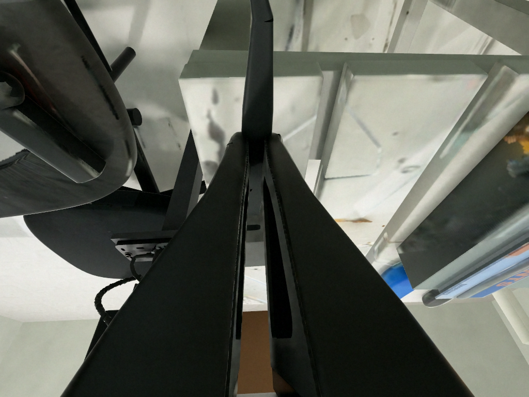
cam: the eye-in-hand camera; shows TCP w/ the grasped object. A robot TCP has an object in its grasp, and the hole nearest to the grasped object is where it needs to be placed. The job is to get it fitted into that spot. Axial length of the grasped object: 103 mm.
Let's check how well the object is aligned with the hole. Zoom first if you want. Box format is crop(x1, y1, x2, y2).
crop(190, 160, 290, 260)
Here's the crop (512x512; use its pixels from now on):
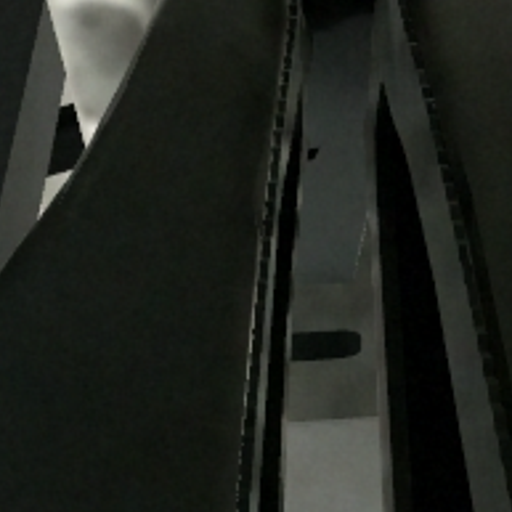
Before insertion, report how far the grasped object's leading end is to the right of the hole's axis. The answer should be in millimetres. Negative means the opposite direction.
1.9
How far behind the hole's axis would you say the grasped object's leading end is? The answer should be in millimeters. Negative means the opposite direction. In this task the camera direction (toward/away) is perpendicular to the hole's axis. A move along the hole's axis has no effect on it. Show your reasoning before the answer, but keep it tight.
Leading end at [319, 275], hole at [314, 345]
Gap along the axis ≈ 7.4 mm
Pushed straight in, it lands at [327, 316]
Its miss has a component of 26.3 px away from the viewer
Scale that way ≈ 7.99 px/mm
Offset = 26.3 / 7.99 = 3.3 mm
Final answer: 3.3
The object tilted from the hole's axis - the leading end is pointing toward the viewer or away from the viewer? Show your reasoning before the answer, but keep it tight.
If it were straight, the object would be seen about 37° from end-on
It's seen about 27° from end-on
Its rear end leans 37 - 27 = 10° toward the viewer, so its leading end points away from the viewer
Final answer: Away
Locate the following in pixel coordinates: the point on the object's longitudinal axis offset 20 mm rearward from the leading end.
[323, 170]
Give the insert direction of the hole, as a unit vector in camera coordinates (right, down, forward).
[0.08, 0.64, 0.77]
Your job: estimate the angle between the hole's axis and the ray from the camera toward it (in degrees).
34
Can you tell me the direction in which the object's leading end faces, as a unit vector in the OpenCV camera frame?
[-0.06, 0.51, 0.86]
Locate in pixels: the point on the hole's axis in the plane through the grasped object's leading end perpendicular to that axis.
[305, 305]
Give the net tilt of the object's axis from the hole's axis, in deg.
12
